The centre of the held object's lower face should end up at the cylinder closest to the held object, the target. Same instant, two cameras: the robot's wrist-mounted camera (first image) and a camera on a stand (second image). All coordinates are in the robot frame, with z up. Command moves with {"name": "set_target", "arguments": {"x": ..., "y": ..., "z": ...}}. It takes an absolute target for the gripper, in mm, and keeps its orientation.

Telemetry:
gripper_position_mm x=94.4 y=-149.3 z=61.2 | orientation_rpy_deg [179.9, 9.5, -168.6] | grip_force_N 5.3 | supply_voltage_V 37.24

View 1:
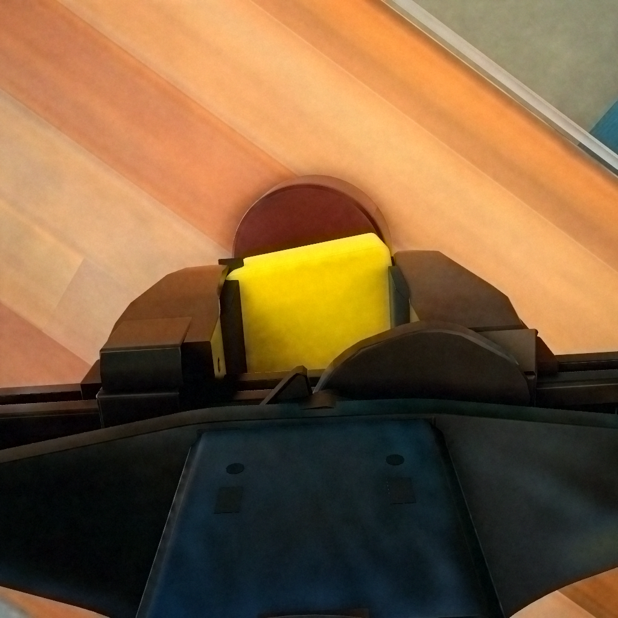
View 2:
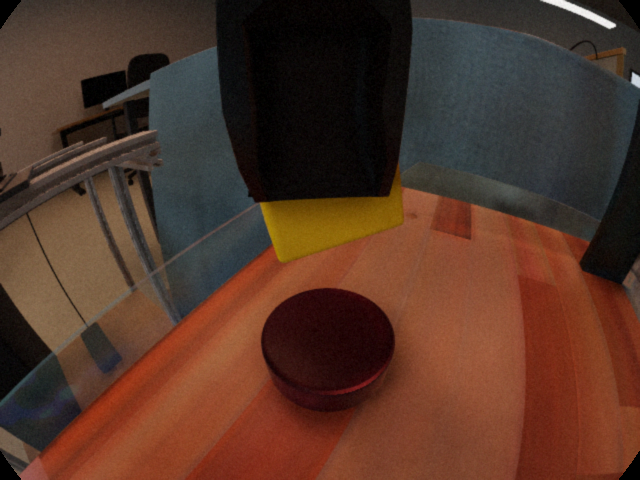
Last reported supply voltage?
37.24 V
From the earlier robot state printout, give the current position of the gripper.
x=94.4 y=-149.3 z=61.2
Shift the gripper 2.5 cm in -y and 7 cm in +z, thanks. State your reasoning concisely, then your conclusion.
Now at x=94.4 y=-149.3 z=61.2
Move by x=0.0 y=-25.0 z=70.0
x: 94.4 + 0.0 = 94.4
y: -149.3 - 25.0 = -174.3
z: 61.2 + 70.0 = 131.2
=> {"name": "set_target", "arguments": {"x": 94.4, "y": -174.3, "z": 131.2}}
